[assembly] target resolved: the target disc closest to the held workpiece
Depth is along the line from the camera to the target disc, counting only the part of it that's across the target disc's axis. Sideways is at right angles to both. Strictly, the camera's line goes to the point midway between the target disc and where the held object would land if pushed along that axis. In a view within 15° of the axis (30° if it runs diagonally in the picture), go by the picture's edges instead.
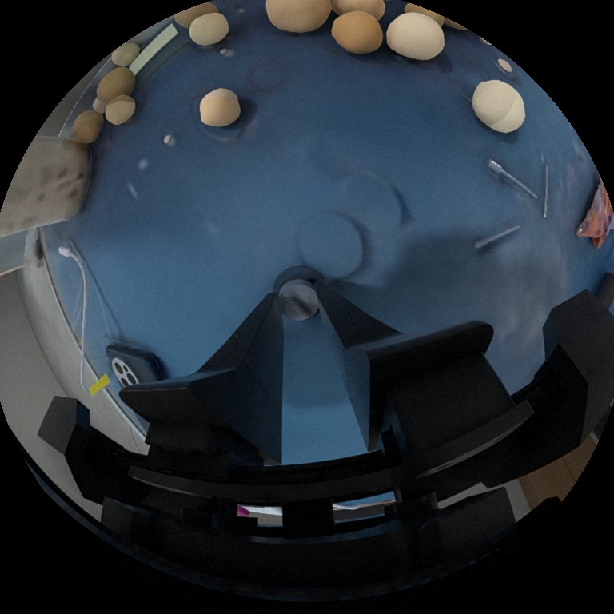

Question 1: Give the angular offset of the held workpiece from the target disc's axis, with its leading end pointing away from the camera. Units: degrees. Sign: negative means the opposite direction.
-3

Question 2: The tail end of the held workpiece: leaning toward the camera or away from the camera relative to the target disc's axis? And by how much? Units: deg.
Away, 3°

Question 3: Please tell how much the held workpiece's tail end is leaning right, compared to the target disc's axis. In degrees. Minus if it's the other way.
+16

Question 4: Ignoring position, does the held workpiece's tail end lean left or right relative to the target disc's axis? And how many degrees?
Right, 16°
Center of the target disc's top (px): [299, 294]
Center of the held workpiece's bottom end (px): [298, 297]
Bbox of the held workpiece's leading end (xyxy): [278, 279, 318, 314]
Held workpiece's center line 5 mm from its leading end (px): [298, 302]
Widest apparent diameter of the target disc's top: 56 px
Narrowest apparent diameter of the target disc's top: 52 px
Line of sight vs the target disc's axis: 20°
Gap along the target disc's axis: 5.7 mm
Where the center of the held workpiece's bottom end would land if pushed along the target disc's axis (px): [300, 294]
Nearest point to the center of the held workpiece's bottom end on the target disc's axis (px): [297, 297]
